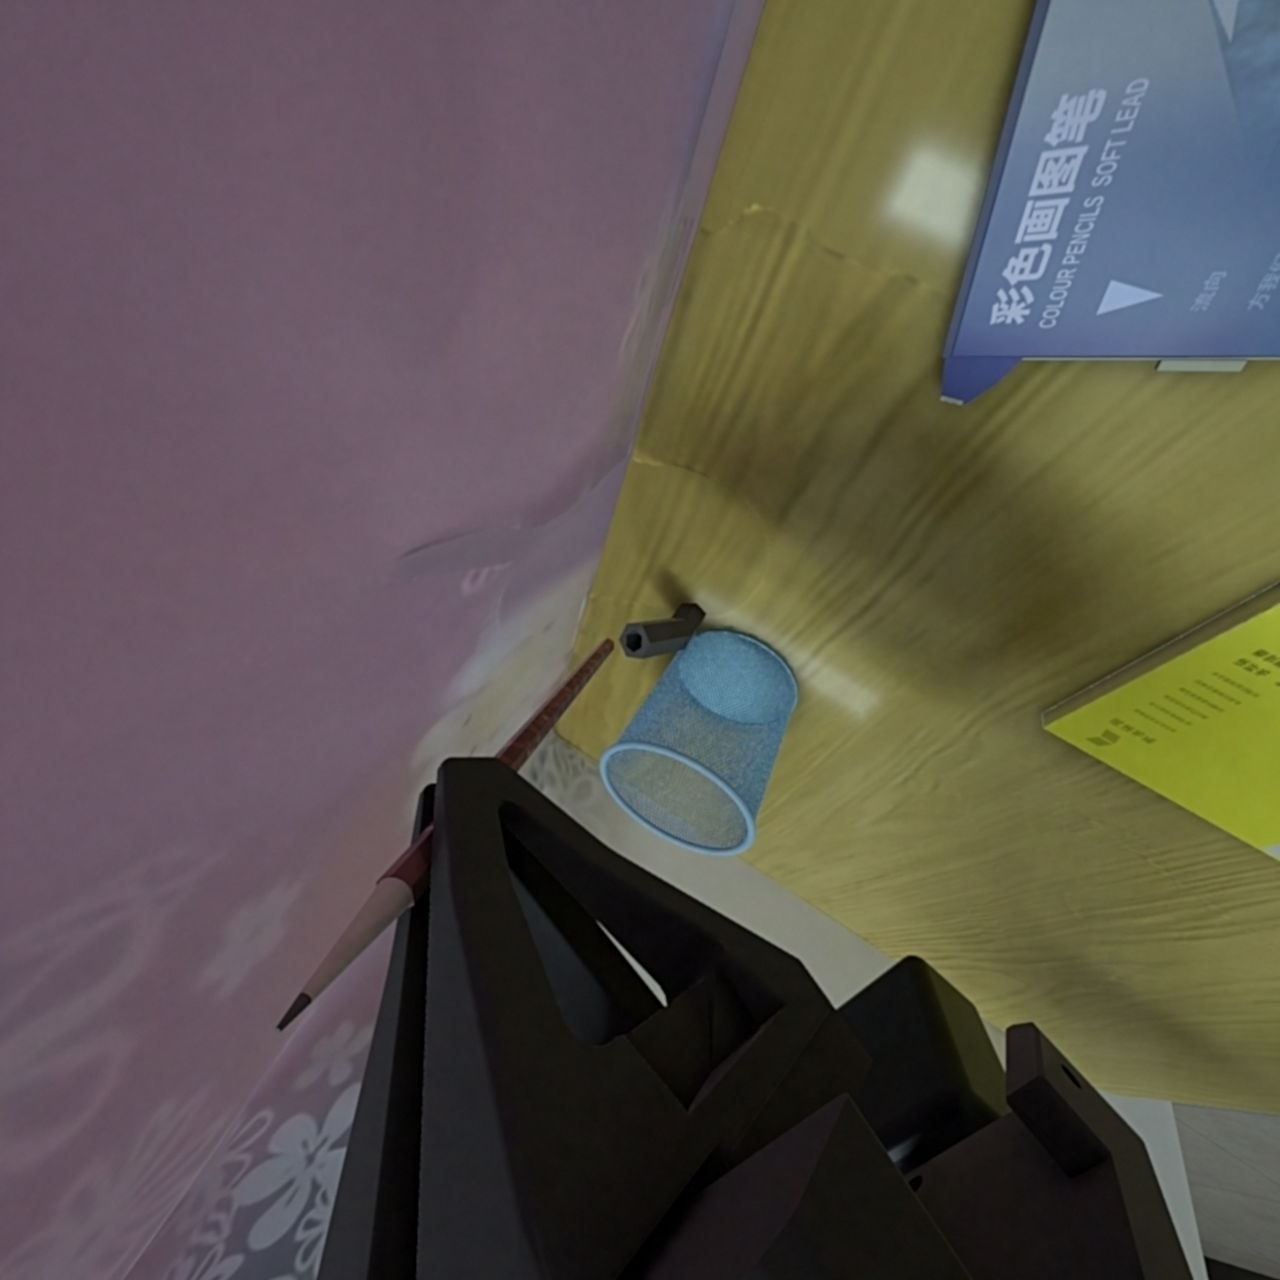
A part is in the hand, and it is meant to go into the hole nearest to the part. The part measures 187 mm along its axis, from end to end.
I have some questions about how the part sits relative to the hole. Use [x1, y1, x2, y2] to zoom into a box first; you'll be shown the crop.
[520, 570, 670, 720]
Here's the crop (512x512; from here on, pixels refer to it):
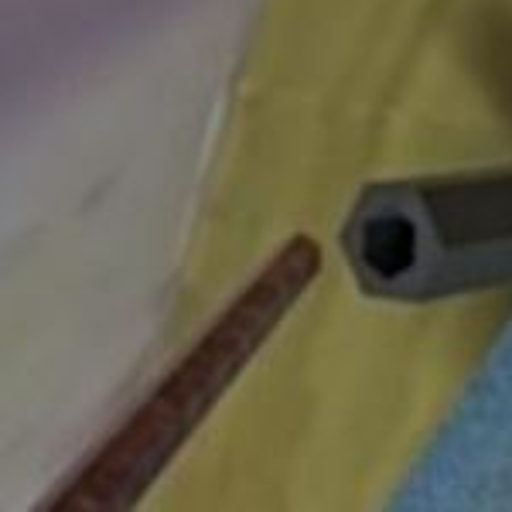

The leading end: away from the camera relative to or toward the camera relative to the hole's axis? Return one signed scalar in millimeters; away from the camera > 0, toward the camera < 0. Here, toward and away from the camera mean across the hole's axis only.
-2.3

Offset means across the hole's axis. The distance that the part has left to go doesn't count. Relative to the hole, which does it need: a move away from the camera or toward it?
away

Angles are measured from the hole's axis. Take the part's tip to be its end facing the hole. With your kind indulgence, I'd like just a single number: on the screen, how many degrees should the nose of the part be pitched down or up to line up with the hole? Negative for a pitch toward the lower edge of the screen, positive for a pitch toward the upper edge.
-12.0°

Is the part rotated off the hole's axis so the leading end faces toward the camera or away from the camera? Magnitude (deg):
Away, 26.0°

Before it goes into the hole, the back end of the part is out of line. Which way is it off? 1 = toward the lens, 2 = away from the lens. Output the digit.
1

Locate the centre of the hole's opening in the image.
(388, 243)

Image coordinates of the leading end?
(300, 255)

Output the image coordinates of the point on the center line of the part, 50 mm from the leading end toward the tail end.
(208, 363)

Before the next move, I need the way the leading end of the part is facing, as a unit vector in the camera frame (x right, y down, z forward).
[0.15, -0.24, 0.96]

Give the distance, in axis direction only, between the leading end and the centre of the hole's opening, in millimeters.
23.9 mm

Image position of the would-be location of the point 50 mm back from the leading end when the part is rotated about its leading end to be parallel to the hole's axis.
(29, 301)

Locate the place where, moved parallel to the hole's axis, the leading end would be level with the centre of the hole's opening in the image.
(399, 238)
